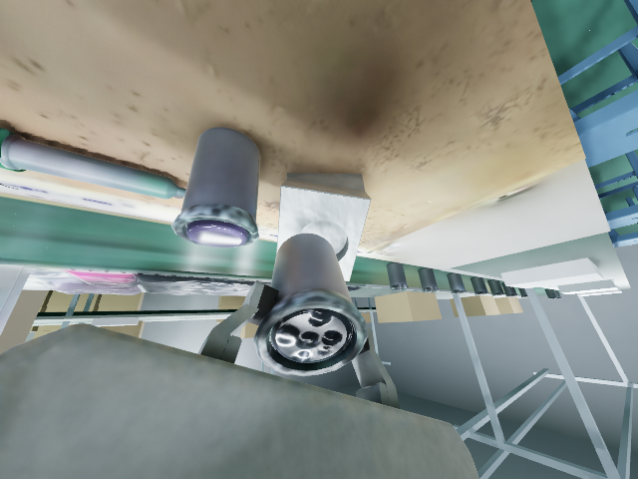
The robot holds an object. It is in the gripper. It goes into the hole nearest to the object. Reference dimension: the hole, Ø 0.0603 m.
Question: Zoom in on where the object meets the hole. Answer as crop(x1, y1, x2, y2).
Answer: crop(200, 190, 410, 400)
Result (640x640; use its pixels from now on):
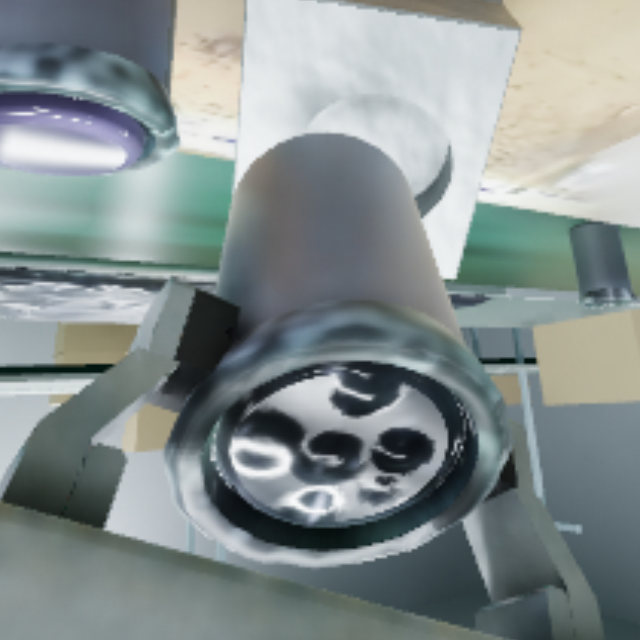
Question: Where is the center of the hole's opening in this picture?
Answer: (374, 166)
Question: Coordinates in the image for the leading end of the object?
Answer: (323, 209)
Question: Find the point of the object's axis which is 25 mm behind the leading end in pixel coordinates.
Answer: (326, 253)
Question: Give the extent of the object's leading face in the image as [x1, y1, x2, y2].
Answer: [234, 130, 409, 280]
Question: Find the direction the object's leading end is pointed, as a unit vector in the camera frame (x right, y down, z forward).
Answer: [-0.10, -0.43, 0.90]
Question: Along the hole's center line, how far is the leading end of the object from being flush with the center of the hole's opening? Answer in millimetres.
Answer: Can't tell exactly from this far: roughly 23 to 48 mm. A closer look would help.
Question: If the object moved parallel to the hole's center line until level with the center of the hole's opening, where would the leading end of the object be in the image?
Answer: (330, 161)
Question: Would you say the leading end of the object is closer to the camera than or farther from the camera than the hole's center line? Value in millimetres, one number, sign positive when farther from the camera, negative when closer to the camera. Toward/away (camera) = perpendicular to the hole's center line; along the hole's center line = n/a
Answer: -0.8
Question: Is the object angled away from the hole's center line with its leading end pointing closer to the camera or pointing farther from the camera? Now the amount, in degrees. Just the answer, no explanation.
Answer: 1.2 degrees farther
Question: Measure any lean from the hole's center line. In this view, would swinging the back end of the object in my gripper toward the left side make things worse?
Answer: No
